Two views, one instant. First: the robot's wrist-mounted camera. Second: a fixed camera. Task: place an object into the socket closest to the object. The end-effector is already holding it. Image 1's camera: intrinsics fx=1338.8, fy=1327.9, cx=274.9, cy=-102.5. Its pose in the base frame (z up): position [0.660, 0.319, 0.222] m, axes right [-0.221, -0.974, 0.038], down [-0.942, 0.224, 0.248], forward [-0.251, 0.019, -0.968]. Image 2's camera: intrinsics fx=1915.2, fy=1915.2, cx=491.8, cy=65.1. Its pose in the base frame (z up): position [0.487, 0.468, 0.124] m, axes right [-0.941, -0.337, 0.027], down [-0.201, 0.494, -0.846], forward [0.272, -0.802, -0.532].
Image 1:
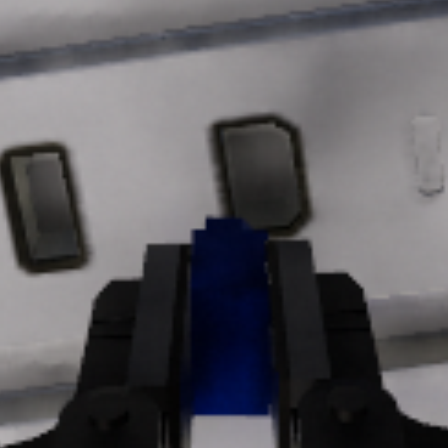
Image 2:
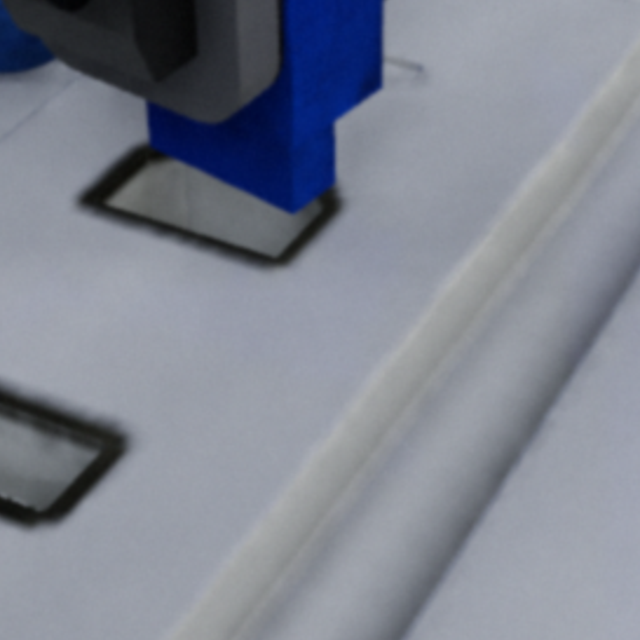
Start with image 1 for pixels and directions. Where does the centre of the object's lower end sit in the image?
(227, 262)

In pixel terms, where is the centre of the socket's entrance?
(262, 179)

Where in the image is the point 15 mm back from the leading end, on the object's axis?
(229, 313)

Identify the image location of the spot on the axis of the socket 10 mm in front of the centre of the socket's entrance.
(264, 206)

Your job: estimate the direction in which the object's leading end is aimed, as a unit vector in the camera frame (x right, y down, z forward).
[-0.05, -0.25, 0.97]

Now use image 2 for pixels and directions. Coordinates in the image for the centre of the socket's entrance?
(216, 195)

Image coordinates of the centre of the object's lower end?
(249, 160)

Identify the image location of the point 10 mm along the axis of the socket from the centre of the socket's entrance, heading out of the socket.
(211, 108)

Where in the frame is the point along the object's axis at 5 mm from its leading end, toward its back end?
(247, 112)

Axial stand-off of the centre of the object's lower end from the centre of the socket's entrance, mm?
11.3 mm

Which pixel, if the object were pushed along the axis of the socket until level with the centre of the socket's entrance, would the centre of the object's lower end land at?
(254, 261)

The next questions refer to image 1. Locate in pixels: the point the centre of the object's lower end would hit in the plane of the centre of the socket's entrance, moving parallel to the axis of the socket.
(227, 229)

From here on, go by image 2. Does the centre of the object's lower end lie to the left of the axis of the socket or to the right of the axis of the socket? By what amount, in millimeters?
Right, 3.1 mm

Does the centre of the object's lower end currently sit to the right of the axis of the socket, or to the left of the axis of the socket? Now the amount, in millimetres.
Right, 3.1 mm

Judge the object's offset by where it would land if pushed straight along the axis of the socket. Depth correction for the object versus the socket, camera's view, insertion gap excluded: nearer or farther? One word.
farther

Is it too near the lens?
Yes

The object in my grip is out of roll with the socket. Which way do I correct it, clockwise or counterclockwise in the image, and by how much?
Counterclockwise, by 10°.

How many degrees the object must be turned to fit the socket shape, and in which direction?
10° counterclockwise
